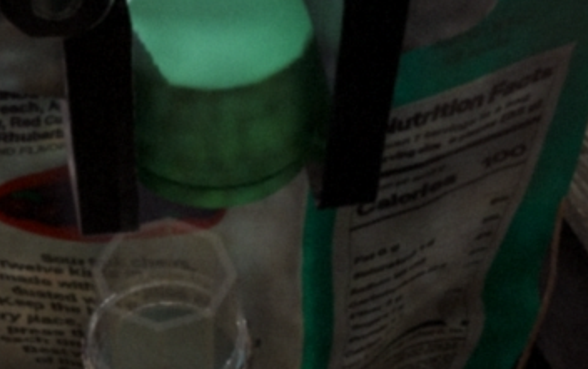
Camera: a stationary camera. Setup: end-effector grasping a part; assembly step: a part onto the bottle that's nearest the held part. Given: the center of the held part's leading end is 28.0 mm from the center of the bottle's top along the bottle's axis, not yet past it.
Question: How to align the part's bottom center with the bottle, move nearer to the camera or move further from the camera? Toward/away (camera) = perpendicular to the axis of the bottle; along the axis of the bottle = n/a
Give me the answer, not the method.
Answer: Further
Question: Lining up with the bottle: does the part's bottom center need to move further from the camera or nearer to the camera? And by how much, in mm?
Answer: Further, 0.8 mm
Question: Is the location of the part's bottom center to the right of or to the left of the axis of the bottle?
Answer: Right
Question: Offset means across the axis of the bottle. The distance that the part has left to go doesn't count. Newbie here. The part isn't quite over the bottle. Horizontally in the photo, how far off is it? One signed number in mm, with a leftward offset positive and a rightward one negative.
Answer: -7.5 mm
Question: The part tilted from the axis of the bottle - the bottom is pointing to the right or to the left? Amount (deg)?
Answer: Left, 0.3°
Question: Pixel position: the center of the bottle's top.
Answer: (163, 272)
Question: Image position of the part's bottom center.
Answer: (214, 137)
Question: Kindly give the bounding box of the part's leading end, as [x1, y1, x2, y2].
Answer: [118, 72, 312, 208]
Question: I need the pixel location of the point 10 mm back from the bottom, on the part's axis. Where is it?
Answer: (214, 79)
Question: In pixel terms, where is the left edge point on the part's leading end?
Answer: (117, 140)
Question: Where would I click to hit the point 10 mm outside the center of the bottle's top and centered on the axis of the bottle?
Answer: (161, 226)
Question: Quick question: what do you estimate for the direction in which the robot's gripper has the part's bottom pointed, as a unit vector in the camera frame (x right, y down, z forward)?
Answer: [0.04, 0.68, 0.73]
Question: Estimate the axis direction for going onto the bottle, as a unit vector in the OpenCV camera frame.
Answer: [0.05, 0.66, 0.75]
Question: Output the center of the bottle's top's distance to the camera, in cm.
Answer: 20.2 cm
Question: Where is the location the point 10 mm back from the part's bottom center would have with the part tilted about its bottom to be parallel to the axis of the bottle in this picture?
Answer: (214, 80)
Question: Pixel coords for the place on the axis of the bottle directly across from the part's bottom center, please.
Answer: (156, 135)
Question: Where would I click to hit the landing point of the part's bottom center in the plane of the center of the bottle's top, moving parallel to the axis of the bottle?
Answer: (216, 274)
